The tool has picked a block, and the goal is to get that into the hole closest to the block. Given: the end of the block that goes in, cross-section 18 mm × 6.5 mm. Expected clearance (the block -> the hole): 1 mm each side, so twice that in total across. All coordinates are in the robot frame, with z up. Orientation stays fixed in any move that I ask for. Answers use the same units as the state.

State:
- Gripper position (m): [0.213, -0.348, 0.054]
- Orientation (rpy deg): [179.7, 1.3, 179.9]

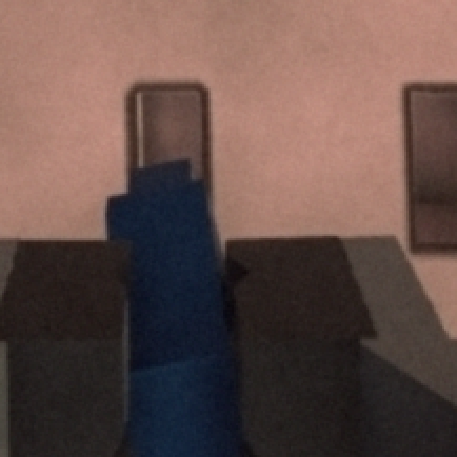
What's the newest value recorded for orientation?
[179.7, 1.3, 179.9]
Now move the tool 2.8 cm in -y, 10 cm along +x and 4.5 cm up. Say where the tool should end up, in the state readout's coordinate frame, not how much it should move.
[0.313, -0.376, 0.099]
